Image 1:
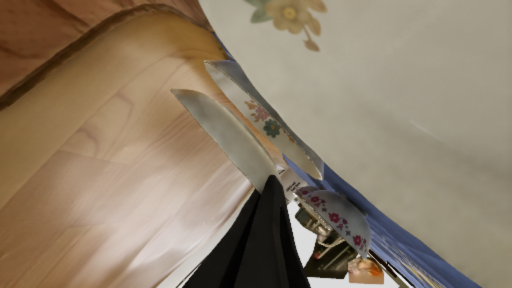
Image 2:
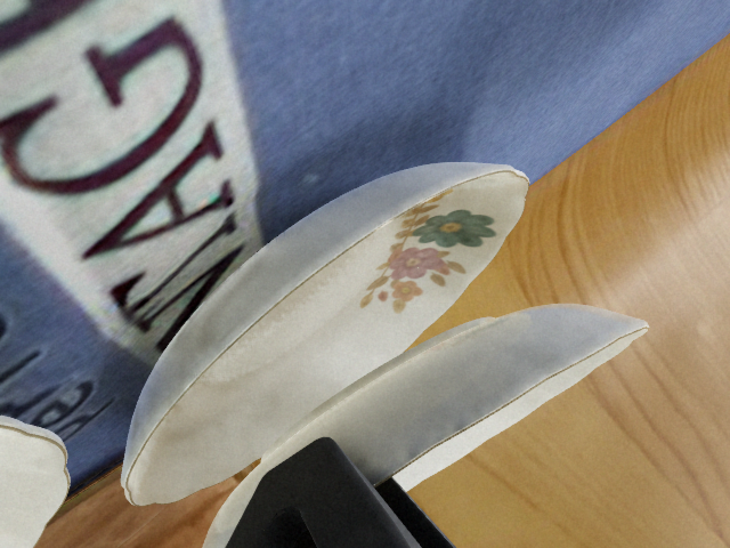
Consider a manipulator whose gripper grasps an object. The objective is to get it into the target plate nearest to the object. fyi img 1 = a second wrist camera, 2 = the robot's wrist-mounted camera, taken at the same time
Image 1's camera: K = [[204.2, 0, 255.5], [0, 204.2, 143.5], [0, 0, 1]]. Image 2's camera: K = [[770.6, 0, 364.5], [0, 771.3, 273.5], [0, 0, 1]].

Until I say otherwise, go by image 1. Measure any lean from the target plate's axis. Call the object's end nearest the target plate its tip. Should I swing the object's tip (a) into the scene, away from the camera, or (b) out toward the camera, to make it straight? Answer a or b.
b

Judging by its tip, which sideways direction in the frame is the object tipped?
Right

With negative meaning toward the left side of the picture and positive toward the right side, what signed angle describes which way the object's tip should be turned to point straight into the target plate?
-4°
